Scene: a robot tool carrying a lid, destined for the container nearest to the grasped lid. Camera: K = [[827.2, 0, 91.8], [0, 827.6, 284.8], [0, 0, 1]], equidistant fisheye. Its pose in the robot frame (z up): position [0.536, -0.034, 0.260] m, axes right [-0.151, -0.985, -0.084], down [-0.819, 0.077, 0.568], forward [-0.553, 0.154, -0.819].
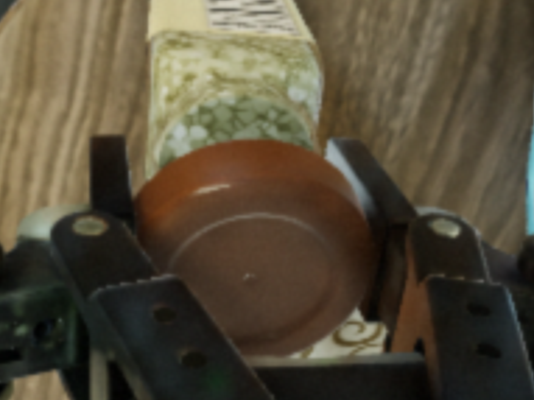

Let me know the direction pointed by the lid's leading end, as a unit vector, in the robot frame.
[0.14, 0.06, -0.99]
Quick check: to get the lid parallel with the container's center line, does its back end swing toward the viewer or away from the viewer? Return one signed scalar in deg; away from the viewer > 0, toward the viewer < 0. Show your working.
If it were straight, the lid would be seen about 32° from end-on
It's seen about 40° from end-on
Its back end leans 40 - 32 = 8° away from the viewer, so its leading end points toward the viewer
=> -8
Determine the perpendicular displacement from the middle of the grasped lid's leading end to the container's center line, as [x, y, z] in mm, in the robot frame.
[-0.8, -0.9, 0.0]
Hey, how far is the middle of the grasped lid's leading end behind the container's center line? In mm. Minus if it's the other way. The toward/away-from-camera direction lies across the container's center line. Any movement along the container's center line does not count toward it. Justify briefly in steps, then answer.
Leading end at (242, 240), container at (237, 171)
Gap along the axis ≈ 29.1 mm
Pushed straight on, it lands at (232, 169)
Its miss has a component of 3.5 px toward the viewer
Scale that way ≈ 4.18 px/mm
Offset = 3.5 / 4.18 = 0.8 mm
=> -0.8
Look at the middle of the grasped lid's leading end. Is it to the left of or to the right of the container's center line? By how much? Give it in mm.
Left, 0.9 mm
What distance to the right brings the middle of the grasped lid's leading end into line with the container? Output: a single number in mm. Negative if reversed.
0.9
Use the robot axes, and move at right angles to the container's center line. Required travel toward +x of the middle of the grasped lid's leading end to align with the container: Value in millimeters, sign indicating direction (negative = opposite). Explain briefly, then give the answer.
Move to the right ≈ 0.9 mm, along [0.06, -1.00, 0.00]
Move away from the viewer ≈ 0.8 mm, along [-1.00, -0.06, 0.00]
x: 0.9 × 0.06 + 0.8 × -1.0 = -0.7 mm
=> -0.7
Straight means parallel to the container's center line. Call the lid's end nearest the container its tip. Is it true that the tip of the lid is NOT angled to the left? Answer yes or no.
no
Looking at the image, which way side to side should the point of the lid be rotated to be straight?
Right
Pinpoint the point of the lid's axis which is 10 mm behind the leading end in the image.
(250, 277)
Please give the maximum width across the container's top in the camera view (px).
171 px
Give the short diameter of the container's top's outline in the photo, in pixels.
151 px
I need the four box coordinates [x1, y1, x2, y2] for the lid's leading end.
[120, 137, 361, 326]
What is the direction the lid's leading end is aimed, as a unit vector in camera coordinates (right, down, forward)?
[0.01, -0.67, 0.74]
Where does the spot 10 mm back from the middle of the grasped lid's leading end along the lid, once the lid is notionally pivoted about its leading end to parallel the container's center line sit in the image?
(246, 271)
